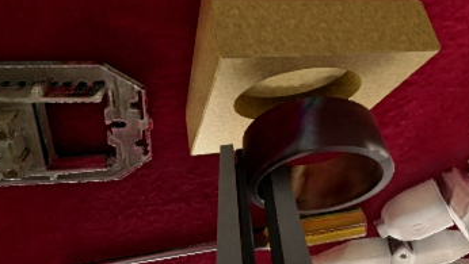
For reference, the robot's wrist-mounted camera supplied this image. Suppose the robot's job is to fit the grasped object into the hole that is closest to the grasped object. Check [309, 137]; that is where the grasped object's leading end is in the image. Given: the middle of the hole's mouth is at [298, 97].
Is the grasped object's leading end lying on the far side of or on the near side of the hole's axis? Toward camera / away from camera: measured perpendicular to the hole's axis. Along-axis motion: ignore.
Near side
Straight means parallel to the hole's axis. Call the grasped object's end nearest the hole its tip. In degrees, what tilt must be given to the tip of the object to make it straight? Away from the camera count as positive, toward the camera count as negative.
-17°
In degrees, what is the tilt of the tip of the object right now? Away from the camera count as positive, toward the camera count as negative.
+17°
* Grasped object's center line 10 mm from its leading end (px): [316, 164]
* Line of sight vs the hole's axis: 68°
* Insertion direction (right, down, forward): [-0.18, -0.89, 0.42]
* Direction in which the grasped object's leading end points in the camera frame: [-0.12, -0.74, 0.66]
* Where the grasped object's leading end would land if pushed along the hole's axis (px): [298, 91]
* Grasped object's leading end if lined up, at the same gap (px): [308, 141]
